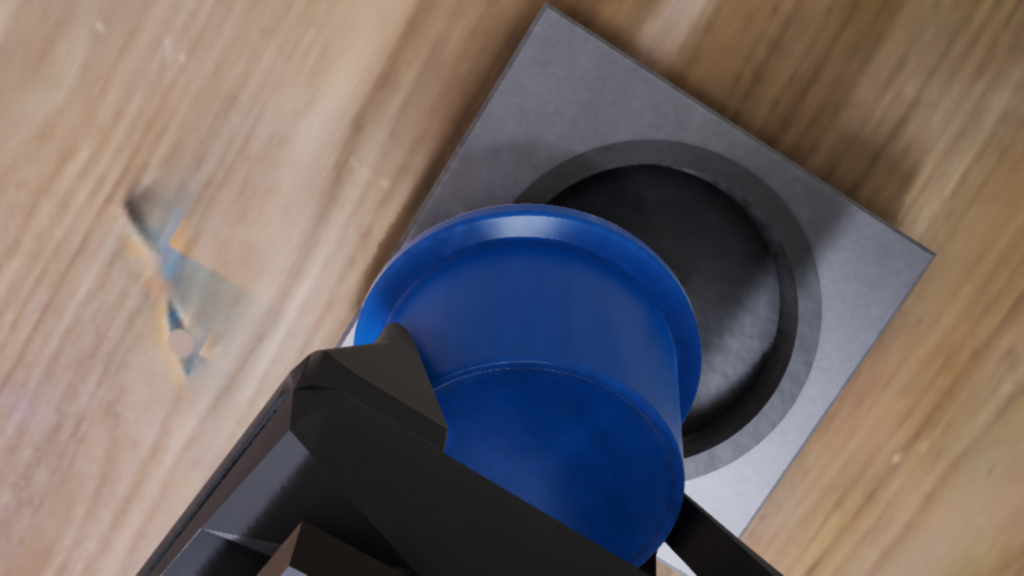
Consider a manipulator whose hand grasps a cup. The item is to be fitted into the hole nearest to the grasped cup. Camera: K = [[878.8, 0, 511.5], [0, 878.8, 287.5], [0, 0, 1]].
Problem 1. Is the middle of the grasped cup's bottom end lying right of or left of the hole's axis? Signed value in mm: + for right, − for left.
-33
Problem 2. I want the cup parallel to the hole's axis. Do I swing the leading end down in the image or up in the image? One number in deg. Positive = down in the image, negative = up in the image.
22
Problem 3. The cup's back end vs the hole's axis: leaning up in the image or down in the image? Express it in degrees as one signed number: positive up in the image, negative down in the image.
-22
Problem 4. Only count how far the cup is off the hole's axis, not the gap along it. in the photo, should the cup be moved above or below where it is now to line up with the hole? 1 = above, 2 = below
1
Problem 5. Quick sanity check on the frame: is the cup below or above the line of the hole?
Below
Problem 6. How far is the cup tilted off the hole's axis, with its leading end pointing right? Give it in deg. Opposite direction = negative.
1
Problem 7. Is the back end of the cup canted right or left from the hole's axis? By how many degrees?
left, 1°
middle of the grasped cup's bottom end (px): (526, 359)
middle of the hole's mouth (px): (646, 317)
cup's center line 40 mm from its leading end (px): (523, 471)
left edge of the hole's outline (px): (494, 317)
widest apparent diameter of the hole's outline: 306 px
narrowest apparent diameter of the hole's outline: 297 px
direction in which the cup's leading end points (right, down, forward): [0.03, -0.49, 0.87]
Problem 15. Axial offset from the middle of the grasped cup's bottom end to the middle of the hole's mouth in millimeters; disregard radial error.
Unclear when looking along the axis: about 26 to 51 mm. A look from the side would help.
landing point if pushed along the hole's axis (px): (525, 336)
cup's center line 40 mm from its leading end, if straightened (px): (528, 402)
